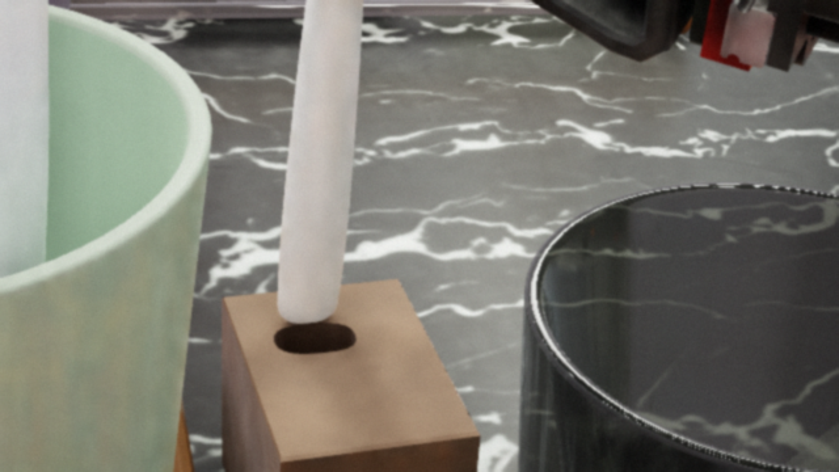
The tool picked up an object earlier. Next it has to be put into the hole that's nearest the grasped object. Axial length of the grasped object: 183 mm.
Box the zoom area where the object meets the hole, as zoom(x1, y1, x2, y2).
zoom(90, 80, 400, 390)
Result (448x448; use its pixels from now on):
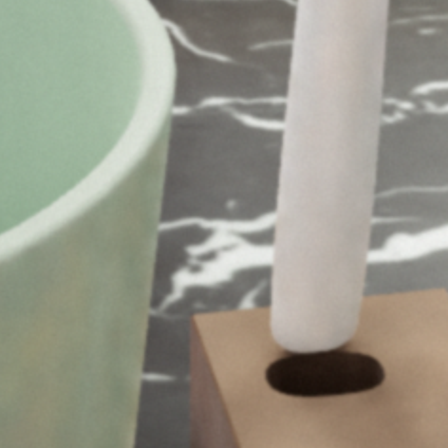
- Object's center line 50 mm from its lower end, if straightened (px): (320, 51)
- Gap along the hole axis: 0 mm
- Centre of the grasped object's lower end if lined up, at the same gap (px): (325, 372)
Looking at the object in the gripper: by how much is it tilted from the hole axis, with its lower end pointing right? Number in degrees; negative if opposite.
-2
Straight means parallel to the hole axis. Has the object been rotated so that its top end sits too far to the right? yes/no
yes
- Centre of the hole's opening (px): (325, 373)
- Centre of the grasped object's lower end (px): (311, 348)
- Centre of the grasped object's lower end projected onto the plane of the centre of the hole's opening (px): (311, 350)
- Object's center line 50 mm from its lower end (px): (334, 90)
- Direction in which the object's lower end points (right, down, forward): [-0.11, 0.74, 0.66]
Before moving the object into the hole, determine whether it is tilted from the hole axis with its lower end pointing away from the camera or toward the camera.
Away
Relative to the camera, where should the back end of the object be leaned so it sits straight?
Away from the camera
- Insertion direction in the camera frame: [-0.06, 0.86, 0.50]
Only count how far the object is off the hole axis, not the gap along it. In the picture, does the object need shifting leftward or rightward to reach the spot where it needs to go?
It needs shifting rightward.
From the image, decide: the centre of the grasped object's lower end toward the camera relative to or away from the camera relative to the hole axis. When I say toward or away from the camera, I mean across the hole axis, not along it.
Away
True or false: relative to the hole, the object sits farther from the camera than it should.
True
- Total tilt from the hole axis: 12°
